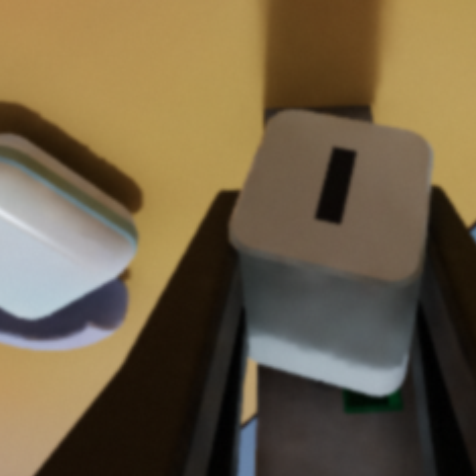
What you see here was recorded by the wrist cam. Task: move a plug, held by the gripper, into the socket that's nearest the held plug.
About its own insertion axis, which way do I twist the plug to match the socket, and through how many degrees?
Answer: Counterclockwise, through 16.7 degrees.
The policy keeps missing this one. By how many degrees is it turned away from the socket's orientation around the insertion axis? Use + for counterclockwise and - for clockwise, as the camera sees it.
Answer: -16.7°
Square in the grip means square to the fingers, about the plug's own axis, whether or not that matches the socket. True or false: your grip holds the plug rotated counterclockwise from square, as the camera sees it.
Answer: False
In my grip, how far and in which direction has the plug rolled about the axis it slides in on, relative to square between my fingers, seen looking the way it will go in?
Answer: 14.2° clockwise
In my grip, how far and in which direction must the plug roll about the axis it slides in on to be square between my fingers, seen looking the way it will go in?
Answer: 14.2° counterclockwise
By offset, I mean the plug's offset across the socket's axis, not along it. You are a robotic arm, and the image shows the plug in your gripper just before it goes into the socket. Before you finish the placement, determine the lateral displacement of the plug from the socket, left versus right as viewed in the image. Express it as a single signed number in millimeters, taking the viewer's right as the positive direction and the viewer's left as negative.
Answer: -6.6 mm
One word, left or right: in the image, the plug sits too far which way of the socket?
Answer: left
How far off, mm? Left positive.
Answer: 6.6 mm
